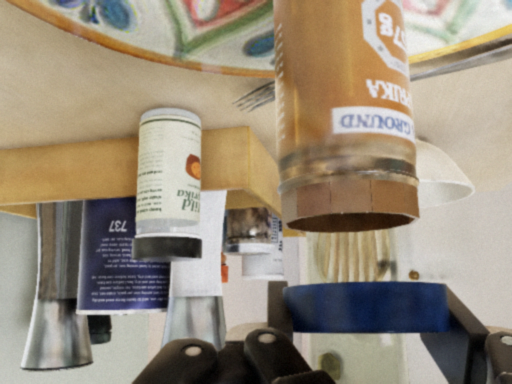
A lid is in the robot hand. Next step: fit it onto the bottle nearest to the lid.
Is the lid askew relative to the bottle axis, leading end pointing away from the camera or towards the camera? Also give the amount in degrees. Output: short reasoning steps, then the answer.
If it were straight, the lid would be seen about 90° from end-on
It's seen about 86° from end-on
Its tail end leans 90 - 86 = 4° towards the camera, so its leading end points away from the camera
So: Away, 4°
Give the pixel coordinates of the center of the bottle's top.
(348, 224)
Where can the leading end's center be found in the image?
(361, 287)
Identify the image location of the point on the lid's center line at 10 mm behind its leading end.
(363, 319)
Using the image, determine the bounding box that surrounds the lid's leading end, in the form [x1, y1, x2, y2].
[282, 281, 446, 292]
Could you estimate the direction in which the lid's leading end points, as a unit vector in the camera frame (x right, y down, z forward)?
[-0.01, -0.96, 0.26]
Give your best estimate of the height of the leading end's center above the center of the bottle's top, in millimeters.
20.5 mm
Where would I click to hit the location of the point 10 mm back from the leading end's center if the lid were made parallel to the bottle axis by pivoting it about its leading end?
(363, 319)
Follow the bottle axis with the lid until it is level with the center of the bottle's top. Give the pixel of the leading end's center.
(357, 224)
